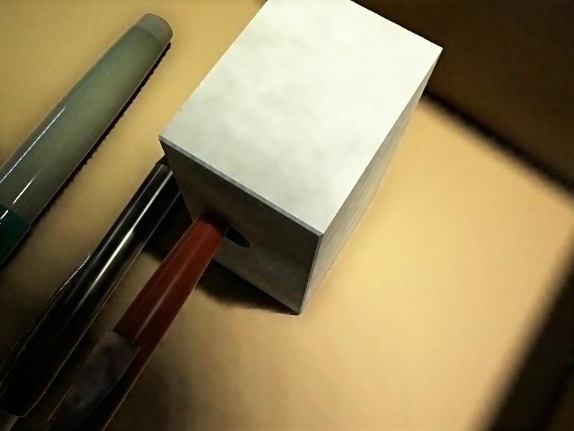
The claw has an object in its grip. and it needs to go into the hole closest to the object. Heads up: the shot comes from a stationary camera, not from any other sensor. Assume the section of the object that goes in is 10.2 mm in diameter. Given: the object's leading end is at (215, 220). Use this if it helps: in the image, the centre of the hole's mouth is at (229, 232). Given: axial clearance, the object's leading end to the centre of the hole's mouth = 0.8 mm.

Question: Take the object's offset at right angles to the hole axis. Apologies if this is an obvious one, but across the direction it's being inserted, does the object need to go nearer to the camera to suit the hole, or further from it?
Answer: further
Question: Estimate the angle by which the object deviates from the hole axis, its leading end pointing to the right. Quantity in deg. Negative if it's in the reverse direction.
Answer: -2
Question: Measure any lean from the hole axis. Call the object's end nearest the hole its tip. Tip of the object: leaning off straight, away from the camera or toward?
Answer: Away
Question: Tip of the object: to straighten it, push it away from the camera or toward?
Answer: Toward
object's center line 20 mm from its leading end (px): (168, 289)
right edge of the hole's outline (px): (250, 247)
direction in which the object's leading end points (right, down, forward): [0.49, -0.79, 0.37]
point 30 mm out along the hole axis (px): (157, 333)
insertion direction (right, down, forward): [0.54, -0.79, 0.30]
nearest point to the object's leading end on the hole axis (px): (227, 235)
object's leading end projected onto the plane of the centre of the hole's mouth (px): (217, 217)
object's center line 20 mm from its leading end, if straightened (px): (166, 288)
